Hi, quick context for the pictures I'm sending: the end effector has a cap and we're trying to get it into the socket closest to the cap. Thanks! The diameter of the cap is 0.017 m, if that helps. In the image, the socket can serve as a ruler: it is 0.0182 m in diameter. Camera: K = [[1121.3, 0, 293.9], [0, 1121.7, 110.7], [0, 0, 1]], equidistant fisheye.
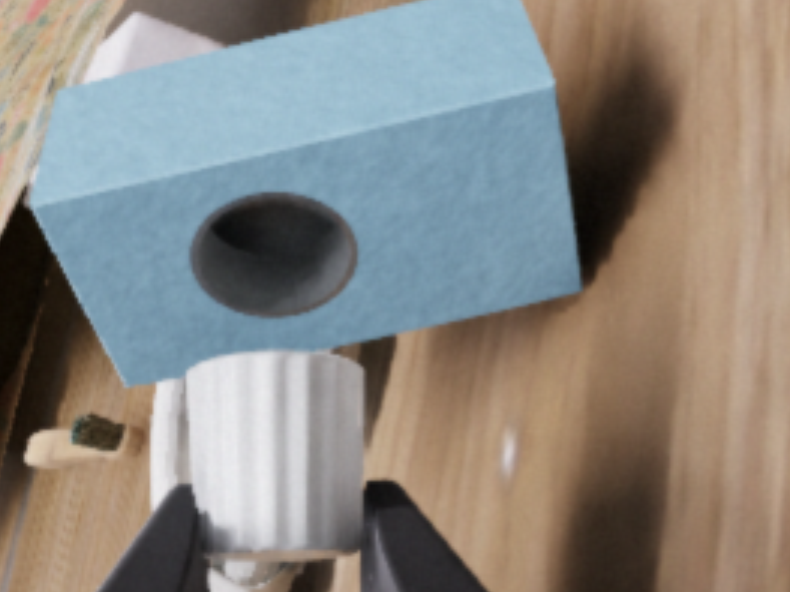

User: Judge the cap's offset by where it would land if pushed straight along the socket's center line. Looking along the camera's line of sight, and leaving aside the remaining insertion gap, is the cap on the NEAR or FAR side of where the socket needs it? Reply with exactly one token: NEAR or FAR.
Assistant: NEAR
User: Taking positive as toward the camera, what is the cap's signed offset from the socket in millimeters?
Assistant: +9.7 mm
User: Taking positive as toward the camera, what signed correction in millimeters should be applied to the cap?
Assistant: -9.7 mm
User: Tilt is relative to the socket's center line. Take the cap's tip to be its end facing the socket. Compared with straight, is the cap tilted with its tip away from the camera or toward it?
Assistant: It's tilted with its tip toward the camera.
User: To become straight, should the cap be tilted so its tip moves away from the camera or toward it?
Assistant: It should be tilted so its tip moves away from the camera.
